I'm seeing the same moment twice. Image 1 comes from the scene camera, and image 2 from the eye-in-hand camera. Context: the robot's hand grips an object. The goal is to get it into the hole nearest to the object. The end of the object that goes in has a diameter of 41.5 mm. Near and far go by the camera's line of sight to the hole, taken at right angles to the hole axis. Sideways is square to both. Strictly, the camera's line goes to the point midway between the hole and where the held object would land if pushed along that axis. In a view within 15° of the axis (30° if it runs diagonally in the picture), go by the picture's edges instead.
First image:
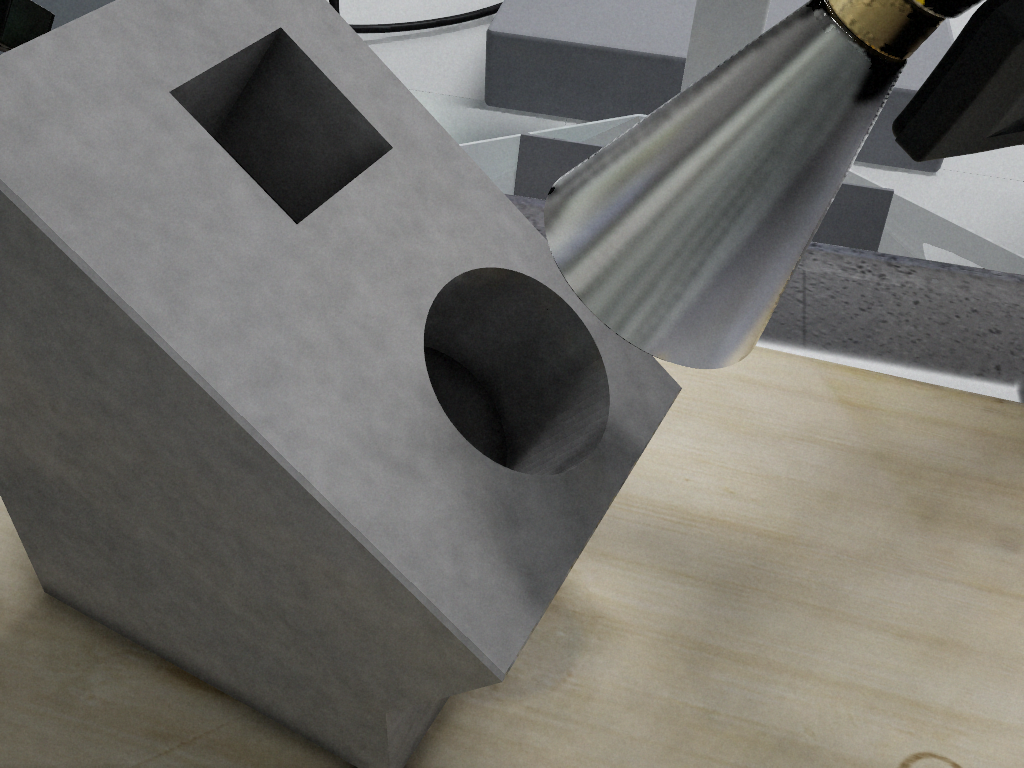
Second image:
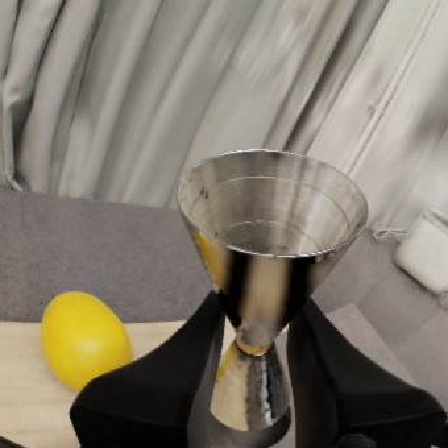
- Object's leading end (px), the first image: (656, 263)
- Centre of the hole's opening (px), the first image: (521, 368)
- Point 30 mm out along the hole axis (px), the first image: (623, 299)
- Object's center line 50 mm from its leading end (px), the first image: (876, 13)
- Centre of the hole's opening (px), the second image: (254, 417)
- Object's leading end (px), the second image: (247, 391)
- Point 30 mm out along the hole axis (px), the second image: (246, 397)
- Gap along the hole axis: 39 mm
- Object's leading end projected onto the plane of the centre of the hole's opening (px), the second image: (258, 418)
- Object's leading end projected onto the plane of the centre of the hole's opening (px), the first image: (519, 357)

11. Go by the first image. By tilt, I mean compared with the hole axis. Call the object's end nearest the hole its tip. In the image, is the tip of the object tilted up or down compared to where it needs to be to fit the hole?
down

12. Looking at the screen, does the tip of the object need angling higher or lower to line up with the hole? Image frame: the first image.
Higher

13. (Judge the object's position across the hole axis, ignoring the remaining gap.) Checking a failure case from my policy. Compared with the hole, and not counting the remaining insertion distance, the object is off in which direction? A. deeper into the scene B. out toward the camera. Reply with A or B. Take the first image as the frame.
A

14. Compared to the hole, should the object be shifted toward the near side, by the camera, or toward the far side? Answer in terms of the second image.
Toward the far side, 1 mm.
